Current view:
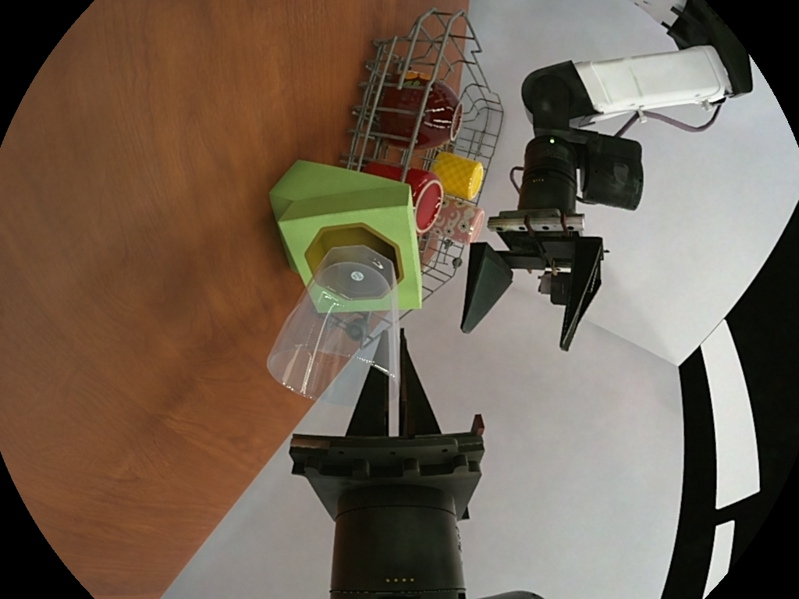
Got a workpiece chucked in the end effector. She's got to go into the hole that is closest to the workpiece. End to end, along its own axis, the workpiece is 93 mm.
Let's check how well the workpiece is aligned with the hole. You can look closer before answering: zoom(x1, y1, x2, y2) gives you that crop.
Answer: zoom(240, 170, 480, 410)
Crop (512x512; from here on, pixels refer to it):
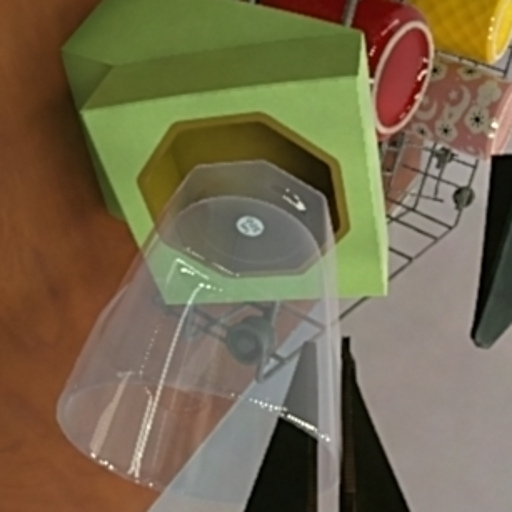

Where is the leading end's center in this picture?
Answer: (250, 222)

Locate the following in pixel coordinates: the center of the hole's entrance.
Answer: (242, 204)

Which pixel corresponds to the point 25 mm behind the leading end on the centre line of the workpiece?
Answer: (238, 273)

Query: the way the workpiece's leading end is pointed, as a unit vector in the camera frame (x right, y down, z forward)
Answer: [0.08, -0.76, 0.64]

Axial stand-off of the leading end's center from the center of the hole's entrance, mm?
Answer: 9.2 mm

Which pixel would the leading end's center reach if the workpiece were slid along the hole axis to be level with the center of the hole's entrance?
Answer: (255, 206)

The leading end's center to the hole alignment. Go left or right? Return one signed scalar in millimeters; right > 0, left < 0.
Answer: -4.9

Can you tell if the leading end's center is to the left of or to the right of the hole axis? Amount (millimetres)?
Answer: 4.9 mm right

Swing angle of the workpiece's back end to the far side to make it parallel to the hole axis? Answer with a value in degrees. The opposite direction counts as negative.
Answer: -4
